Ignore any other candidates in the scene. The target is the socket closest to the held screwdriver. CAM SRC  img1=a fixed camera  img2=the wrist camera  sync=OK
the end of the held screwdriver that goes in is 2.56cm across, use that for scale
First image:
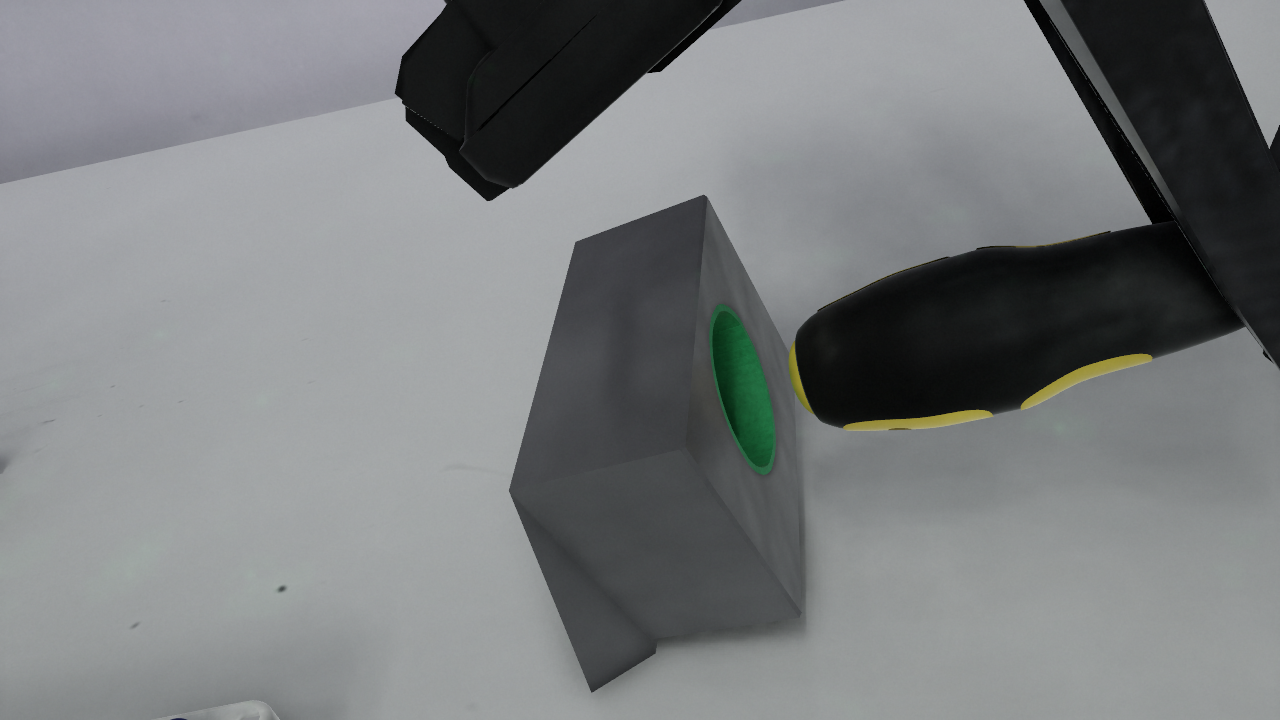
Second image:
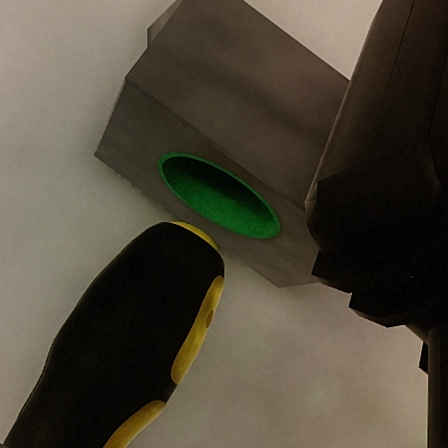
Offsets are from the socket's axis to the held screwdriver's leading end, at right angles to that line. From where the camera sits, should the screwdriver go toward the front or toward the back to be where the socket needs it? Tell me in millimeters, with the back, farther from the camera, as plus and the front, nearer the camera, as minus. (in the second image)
-2.5 mm
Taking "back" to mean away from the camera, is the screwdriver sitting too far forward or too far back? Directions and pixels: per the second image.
too far back
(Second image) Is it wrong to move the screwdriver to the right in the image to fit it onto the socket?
Yes
